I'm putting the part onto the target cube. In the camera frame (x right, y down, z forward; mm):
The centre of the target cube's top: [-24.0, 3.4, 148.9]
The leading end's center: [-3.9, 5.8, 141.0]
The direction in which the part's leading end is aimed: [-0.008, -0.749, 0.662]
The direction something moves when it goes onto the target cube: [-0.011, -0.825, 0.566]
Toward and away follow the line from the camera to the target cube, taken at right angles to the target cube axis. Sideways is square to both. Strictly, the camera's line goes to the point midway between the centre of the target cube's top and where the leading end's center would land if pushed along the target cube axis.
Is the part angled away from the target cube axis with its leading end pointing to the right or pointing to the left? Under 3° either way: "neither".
neither
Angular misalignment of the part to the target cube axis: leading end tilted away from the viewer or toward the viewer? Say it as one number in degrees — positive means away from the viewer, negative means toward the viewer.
7
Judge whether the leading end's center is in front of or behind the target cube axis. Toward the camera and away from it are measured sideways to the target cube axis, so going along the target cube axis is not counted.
In front
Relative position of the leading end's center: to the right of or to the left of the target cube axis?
Right
